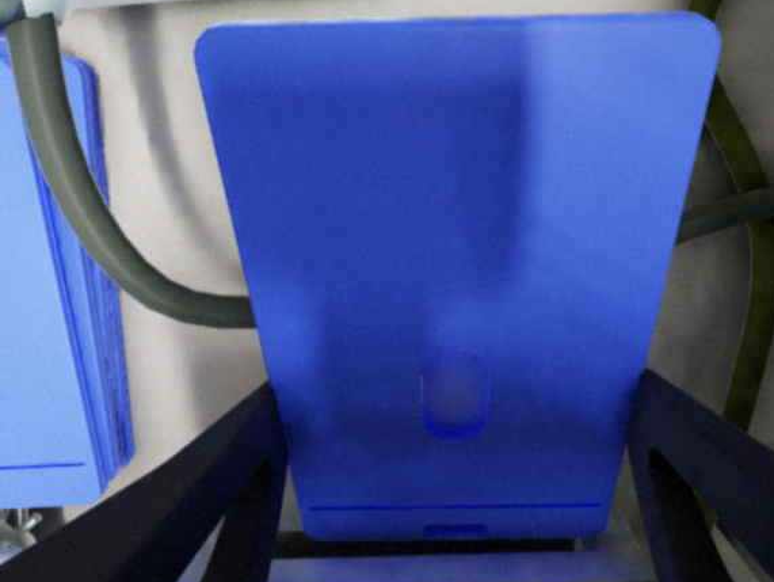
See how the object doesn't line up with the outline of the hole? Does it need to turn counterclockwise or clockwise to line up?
counterclockwise
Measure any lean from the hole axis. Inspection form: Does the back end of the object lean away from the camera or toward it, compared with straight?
The back end leans 19° toward the camera.
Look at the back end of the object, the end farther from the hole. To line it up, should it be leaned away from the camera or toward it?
Away
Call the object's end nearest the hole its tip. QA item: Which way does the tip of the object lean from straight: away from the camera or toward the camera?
The tip leans 19° away from the camera.
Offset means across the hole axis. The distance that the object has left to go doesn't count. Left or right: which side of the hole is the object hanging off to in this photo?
right
